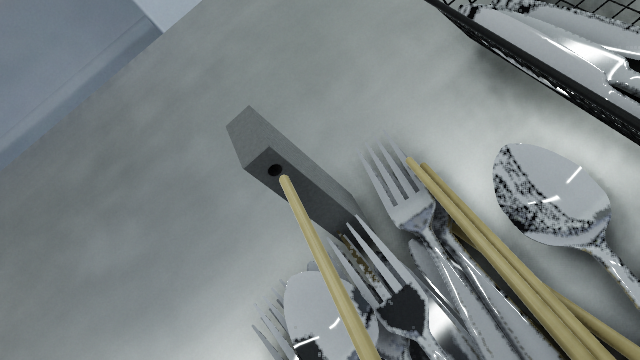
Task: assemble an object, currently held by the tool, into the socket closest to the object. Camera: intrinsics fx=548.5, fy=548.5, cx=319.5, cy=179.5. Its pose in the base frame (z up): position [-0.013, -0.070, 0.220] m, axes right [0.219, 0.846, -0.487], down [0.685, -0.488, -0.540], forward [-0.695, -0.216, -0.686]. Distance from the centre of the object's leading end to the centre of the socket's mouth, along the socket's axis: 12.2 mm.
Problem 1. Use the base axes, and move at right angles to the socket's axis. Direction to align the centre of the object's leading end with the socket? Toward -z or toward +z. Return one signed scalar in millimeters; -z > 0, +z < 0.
5.1
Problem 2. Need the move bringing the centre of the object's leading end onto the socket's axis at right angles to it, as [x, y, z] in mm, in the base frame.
[0.4, -2.9, -5.1]
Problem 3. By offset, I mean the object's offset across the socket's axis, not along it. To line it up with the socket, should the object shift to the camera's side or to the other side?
the other side
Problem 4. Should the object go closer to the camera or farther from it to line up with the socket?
Farther
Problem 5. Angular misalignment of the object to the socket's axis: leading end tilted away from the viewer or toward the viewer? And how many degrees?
toward, 6°
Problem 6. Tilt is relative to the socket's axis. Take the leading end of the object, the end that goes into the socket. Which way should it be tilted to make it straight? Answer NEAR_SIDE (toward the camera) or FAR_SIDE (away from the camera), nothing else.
FAR_SIDE
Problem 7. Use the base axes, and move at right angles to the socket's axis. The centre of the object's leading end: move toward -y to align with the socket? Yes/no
yes
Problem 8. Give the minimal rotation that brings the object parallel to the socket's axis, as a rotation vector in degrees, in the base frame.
[1, -6, 2]
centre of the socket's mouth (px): (275, 170)
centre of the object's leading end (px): (282, 177)
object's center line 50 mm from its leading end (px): (331, 277)
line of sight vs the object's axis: 48°
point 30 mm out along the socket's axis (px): (297, 217)
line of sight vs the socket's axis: 41°
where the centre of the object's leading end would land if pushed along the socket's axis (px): (274, 159)
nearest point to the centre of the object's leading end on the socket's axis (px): (283, 188)
